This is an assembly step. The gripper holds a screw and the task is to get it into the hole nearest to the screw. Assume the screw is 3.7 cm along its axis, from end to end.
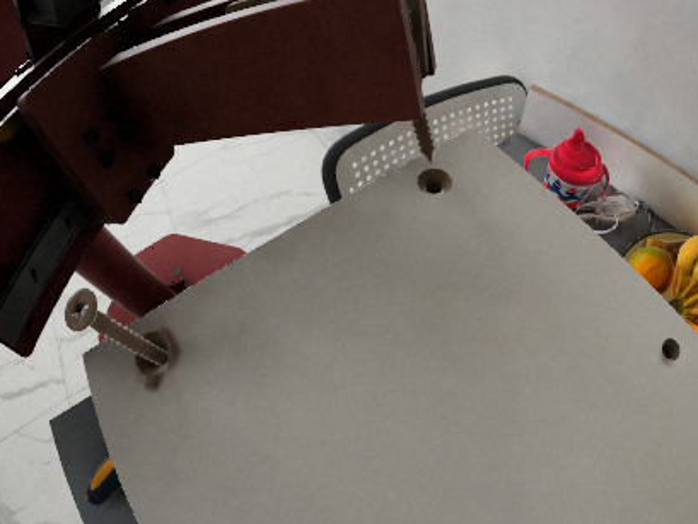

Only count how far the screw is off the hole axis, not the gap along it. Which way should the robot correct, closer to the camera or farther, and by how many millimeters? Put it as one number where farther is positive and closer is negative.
-4.8 mm
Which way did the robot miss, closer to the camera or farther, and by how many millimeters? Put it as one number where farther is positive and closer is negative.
+4.8 mm
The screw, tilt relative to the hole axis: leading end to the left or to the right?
right
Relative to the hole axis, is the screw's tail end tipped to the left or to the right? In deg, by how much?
left, 13°
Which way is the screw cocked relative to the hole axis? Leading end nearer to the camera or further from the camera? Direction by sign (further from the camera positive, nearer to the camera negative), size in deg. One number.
-2
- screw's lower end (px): (431, 163)
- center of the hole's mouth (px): (434, 181)
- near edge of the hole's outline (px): (433, 193)
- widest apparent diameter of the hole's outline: 29 px
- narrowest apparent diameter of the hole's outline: 23 px
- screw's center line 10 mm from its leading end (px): (422, 129)
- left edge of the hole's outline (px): (419, 180)
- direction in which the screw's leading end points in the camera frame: [0.24, 0.62, 0.75]
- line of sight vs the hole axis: 40°
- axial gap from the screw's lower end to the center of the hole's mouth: 0.7 mm
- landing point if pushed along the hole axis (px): (430, 165)
